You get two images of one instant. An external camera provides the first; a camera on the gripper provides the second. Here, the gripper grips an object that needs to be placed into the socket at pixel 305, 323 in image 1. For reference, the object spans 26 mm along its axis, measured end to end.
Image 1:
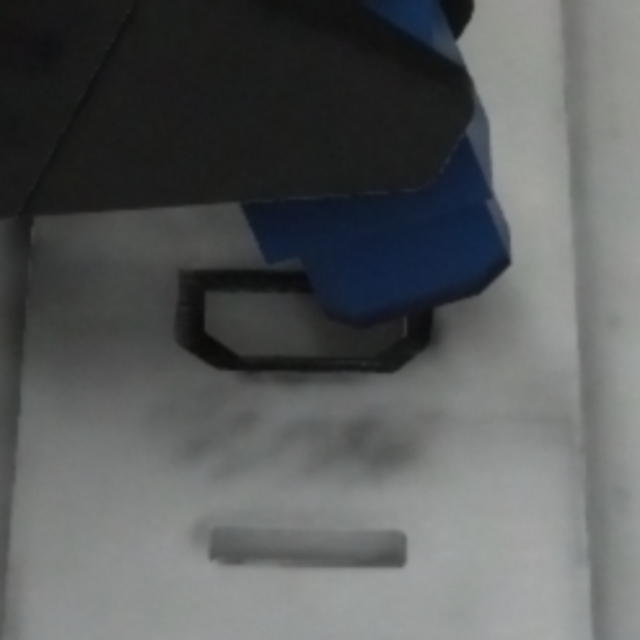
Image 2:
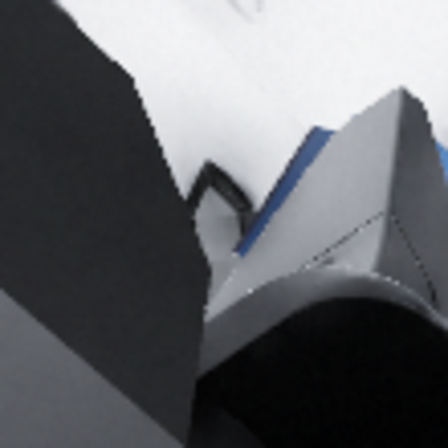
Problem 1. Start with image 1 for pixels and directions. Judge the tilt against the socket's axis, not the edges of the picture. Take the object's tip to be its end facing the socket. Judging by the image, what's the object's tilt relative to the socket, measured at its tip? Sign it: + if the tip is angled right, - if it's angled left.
22°

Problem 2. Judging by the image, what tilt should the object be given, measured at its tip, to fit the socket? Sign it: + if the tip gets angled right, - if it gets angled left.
-22°

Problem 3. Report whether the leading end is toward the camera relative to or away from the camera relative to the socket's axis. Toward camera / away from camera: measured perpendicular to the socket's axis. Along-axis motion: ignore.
toward

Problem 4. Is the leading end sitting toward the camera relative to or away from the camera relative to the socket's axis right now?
toward

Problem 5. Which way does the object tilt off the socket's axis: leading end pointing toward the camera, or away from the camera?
toward

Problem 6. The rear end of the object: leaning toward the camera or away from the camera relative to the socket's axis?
away
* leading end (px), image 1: (418,283)
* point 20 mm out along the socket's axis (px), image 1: (310,155)
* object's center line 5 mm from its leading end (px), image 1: (400,241)
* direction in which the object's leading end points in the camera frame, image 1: [0.32, 0.73, 0.60]
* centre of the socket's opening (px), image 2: (205,274)
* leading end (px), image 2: (296,208)
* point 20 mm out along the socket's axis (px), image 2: (325,257)
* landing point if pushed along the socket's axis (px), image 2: (252,215)
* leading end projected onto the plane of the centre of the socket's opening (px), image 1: (415,348)

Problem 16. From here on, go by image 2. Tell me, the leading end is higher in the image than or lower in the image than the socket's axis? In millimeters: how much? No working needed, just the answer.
higher, 6 mm

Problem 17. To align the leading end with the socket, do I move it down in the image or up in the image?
down
